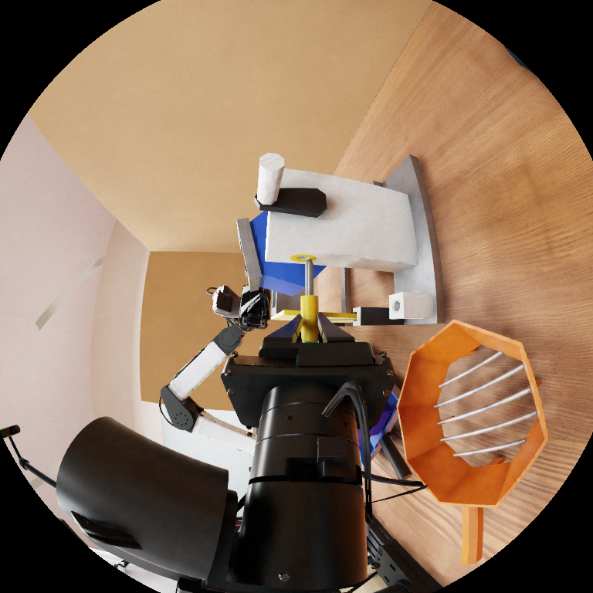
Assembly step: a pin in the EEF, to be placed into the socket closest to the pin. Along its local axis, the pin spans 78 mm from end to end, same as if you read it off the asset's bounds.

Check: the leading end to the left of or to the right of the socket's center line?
Right

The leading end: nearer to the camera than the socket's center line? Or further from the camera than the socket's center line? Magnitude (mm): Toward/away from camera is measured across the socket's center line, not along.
Unclear from this view: probably between 3.0 mm nearer and 10.0 mm further. A closer look or another angle would help.

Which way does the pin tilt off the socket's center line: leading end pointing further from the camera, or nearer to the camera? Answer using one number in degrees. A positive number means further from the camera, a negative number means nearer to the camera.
1
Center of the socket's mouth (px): (303, 258)
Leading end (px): (309, 259)
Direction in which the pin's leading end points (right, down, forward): [0.01, -0.99, 0.15]
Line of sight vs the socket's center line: 72 degrees
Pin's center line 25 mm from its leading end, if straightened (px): (309, 284)
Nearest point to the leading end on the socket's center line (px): (303, 259)
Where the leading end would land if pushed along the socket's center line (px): (309, 258)
